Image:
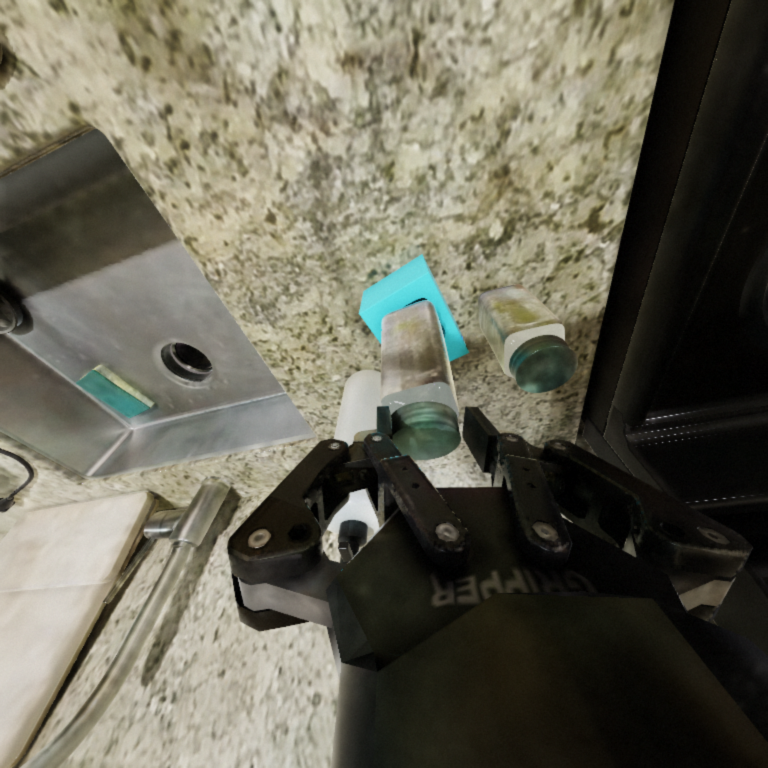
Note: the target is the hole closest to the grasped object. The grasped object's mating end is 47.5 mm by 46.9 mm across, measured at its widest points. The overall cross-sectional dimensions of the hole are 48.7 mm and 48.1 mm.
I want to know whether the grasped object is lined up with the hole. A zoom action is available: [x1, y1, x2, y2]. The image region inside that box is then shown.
[280, 260, 550, 530]
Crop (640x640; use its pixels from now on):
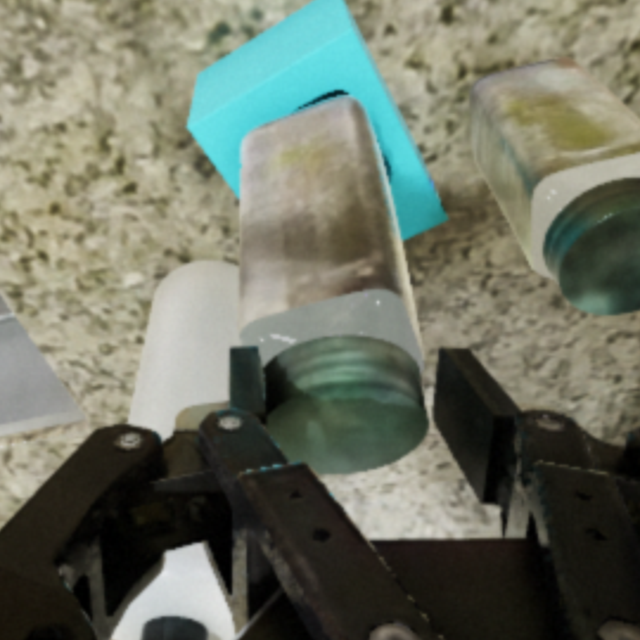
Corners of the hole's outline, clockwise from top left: (230, 146), (346, 80), (401, 183), (292, 236)

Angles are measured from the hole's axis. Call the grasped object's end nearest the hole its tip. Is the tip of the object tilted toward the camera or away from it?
toward

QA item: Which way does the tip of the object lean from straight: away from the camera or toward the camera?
The tip leans 9° toward the camera.
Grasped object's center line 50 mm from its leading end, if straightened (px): (325, 233)
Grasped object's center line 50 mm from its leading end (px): (328, 251)

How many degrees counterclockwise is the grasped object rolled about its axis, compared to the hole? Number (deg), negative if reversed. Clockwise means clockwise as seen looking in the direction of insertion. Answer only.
-9

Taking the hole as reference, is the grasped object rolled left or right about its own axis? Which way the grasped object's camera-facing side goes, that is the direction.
Right
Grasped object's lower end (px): (314, 158)
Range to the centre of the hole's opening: 25.3 cm
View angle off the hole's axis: 28°
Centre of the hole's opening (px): (317, 165)
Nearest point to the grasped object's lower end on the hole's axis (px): (318, 172)

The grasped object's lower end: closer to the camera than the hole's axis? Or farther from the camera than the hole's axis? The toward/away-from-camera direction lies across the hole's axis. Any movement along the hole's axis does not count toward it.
Closer

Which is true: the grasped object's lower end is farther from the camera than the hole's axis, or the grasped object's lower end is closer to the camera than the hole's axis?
Closer
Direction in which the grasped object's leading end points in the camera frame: [-0.01, -0.74, 0.67]

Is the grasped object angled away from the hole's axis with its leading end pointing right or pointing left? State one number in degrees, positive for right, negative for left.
0

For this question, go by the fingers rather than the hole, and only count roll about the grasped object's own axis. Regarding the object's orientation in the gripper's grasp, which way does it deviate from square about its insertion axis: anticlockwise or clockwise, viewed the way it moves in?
Anticlockwise

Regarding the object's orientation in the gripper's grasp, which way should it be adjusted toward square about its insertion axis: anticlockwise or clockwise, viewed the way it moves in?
Clockwise
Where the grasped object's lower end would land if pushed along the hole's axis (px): (313, 151)
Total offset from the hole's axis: 6.2 mm
